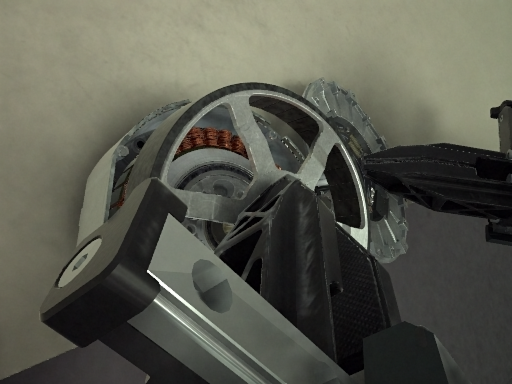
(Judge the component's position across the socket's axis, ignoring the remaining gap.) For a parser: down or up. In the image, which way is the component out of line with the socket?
up

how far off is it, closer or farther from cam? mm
closer, 2.4 mm

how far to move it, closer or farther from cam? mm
farther, 2.4 mm

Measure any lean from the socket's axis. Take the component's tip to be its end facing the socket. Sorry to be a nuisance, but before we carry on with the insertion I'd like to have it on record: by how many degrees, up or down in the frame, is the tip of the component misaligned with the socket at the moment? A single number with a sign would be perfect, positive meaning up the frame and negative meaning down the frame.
+8.5°
